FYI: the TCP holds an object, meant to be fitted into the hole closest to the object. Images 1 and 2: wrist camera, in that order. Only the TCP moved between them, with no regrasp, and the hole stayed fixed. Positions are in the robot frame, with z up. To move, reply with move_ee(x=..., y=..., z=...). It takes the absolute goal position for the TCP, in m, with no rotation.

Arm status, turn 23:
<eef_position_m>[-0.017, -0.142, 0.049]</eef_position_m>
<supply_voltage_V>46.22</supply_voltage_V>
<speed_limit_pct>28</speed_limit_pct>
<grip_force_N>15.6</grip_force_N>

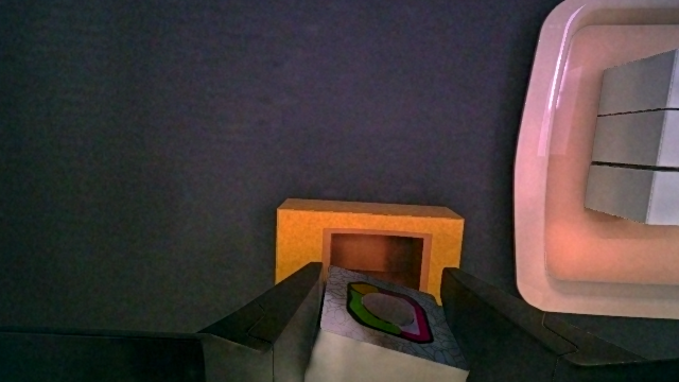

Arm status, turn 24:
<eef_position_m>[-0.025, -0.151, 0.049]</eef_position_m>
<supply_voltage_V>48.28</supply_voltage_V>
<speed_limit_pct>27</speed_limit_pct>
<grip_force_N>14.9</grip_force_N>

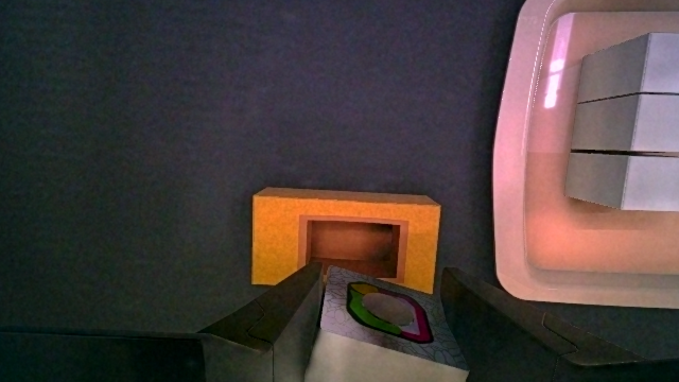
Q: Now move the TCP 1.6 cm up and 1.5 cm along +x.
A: move_ee(x=-0.010, y=-0.151, z=0.065)
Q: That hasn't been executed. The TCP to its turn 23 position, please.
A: move_ee(x=-0.017, y=-0.142, z=0.049)
